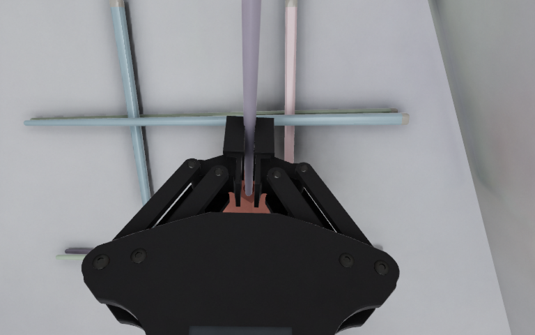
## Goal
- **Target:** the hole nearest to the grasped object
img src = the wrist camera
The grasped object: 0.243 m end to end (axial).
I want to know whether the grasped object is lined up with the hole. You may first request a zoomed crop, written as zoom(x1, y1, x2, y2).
zoom(180, 150, 280, 250)
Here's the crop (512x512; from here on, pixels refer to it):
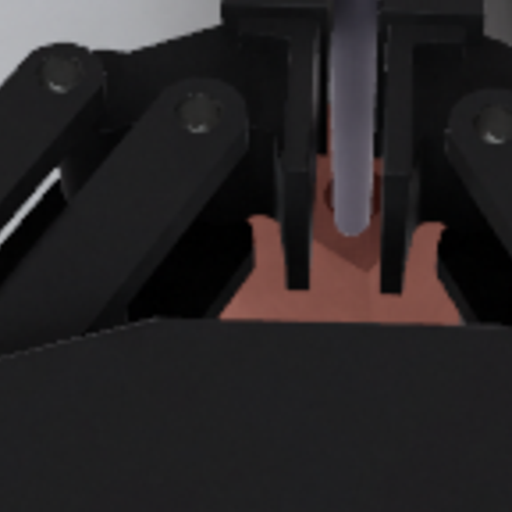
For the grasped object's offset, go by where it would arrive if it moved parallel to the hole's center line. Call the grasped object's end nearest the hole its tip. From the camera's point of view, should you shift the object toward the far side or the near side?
The far side
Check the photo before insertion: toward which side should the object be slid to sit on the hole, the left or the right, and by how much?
The right, 0.8 mm
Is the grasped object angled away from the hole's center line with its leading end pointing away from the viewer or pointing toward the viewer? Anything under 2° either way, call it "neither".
neither
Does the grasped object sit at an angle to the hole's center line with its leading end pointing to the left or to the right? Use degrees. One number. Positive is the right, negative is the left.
-3.6
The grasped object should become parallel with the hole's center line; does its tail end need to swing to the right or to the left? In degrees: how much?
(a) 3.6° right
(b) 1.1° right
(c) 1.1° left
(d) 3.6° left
d
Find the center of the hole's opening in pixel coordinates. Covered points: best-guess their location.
[356, 194]
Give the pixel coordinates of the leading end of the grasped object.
[351, 226]
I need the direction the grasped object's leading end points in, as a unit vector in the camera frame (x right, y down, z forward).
[-0.05, 0.63, 0.78]
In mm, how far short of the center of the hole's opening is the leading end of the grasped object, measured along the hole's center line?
2.1 mm
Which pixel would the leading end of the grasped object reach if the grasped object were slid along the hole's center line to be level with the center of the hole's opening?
[352, 237]
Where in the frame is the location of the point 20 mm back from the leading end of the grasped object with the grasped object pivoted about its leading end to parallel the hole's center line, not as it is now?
[339, 100]
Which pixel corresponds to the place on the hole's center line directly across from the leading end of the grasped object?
[355, 182]
